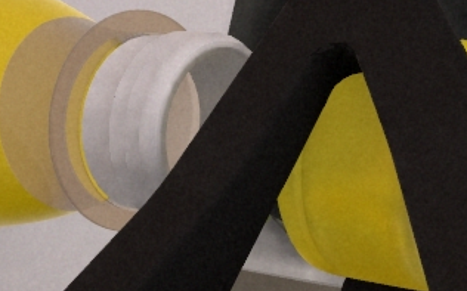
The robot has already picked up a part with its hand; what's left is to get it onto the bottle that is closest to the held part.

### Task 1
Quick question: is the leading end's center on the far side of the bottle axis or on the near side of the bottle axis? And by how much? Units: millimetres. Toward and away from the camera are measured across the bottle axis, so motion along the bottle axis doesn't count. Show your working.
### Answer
Leading end at (349, 150), bottle at (222, 131)
Gap along the axis ≈ 19.3 mm
Pushed straight on, it lands at (233, 135)
Its miss has a component of 11.9 px to the far side
Scale that way ≈ 4.72 px/mm
Offset = 11.9 / 4.72 = 2.5 mm
Final answer: 2.5 mm to the far side
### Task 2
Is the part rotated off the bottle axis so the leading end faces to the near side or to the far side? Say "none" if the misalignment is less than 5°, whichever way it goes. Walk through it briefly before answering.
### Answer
Leading end at (349, 150)
10 mm back along its center line: (417, 160)
If it were straight, that would be at (418, 159)
The difference has a component of 0.9 px to the near side
At about 4.0 px/mm, that's 0.9 / 4.0 = 0.2 mm
Its tail end leans asin(0.2 / 10) = 1° that way, so its leading end points to the far side
Final answer: none
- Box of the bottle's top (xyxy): [154, 37, 279, 224]
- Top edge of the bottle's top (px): (234, 38)
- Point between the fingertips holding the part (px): (413, 48)
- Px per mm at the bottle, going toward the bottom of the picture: 7.3
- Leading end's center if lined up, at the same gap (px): (338, 146)
